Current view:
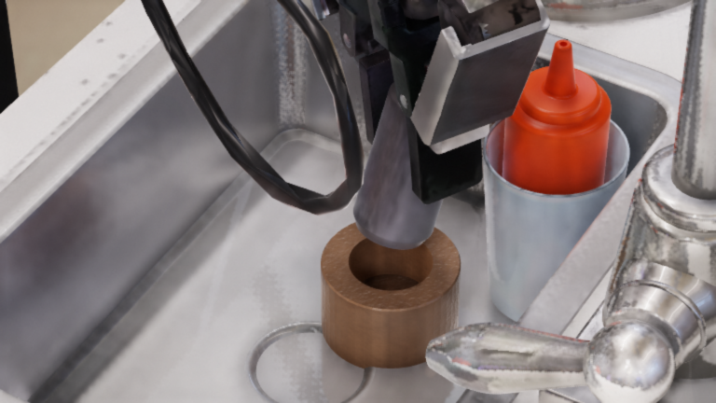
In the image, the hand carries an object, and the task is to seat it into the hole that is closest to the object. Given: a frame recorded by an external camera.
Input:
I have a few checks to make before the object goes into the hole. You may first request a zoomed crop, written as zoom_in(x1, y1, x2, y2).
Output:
zoom_in(310, 140, 510, 340)
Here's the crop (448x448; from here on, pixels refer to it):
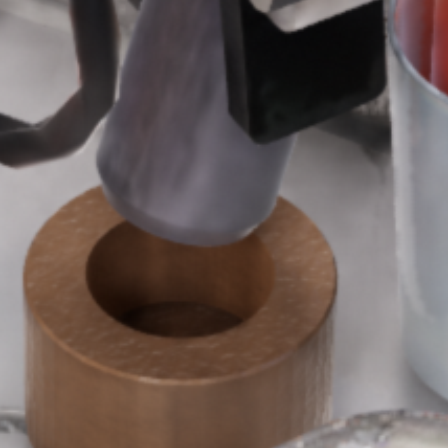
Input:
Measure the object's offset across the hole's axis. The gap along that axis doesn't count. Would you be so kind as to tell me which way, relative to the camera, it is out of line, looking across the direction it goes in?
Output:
Away from the camera
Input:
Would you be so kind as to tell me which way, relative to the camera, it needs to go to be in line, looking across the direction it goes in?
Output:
Toward the camera
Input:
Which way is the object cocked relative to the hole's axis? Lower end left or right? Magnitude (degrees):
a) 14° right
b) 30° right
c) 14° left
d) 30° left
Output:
c
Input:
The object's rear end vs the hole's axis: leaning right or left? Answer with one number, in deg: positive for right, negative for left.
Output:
14
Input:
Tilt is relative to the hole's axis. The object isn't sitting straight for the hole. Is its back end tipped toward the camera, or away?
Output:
Away
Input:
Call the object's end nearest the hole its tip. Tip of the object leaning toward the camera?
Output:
Yes
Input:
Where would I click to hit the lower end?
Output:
[178, 200]
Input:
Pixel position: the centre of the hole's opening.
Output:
[180, 272]
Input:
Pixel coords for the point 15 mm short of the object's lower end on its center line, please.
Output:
[204, 117]
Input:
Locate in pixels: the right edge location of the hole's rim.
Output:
[275, 274]
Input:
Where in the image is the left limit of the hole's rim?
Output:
[85, 271]
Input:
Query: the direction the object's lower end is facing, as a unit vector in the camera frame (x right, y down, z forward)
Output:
[-0.25, 0.83, 0.50]
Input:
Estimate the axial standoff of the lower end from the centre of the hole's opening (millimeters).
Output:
11
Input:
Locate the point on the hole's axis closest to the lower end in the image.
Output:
[181, 220]
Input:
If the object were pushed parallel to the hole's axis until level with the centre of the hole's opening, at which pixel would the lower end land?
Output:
[177, 253]
